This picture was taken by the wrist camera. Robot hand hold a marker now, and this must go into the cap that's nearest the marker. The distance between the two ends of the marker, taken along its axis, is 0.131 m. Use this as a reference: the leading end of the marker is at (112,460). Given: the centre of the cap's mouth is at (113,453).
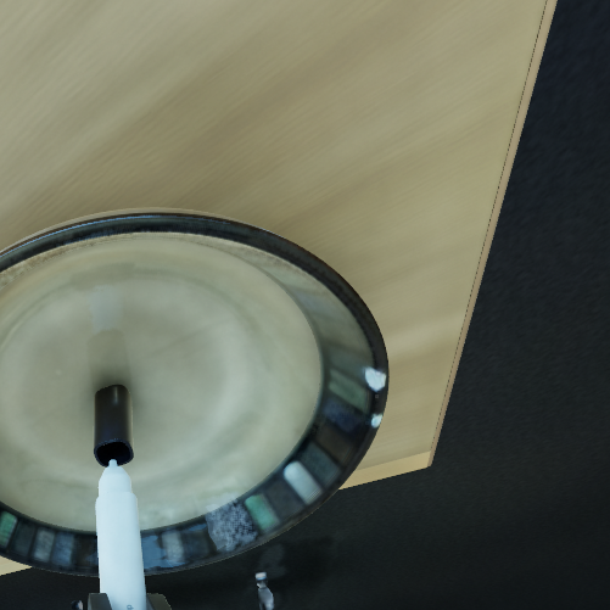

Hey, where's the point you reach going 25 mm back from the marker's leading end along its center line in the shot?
(116,504)
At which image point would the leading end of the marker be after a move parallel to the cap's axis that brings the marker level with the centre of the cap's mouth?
(112,456)
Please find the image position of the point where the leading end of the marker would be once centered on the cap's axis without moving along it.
(113,457)
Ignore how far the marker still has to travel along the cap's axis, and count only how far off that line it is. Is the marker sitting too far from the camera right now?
Yes
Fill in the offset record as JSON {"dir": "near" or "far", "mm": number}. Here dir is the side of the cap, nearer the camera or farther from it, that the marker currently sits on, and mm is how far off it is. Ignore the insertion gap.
{"dir": "far", "mm": 1.9}
